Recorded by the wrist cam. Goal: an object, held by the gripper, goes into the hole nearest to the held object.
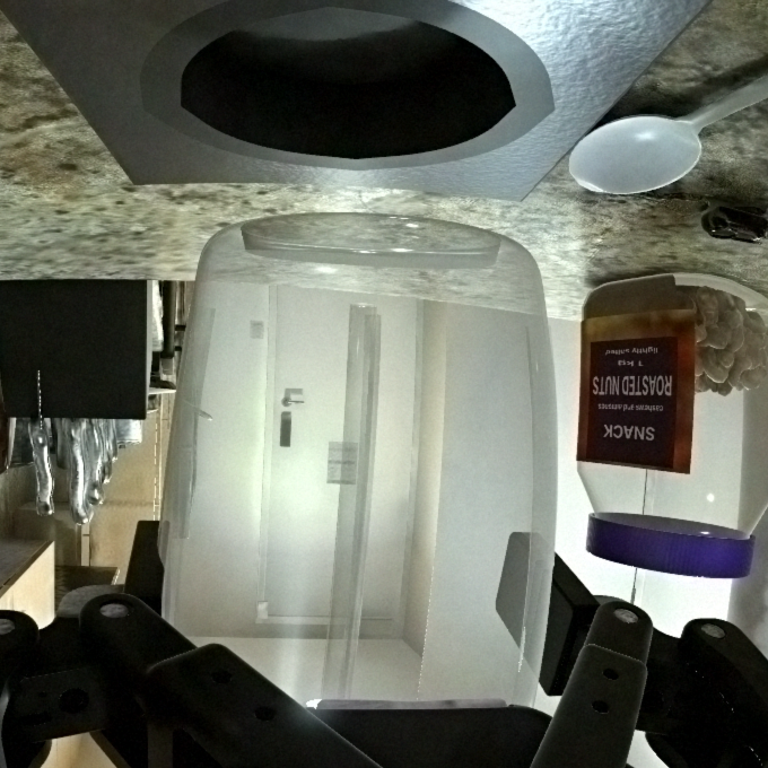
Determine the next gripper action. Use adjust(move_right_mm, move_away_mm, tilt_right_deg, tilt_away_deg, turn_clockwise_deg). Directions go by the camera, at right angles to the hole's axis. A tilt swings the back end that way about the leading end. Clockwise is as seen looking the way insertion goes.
adjust(-4.8, 13.7, 1, -8, 0)
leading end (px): [371, 233]
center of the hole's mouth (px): [346, 98]
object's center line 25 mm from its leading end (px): [368, 355]
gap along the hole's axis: 37.9 mm
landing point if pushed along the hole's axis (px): [366, 70]
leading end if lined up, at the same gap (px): [348, 249]
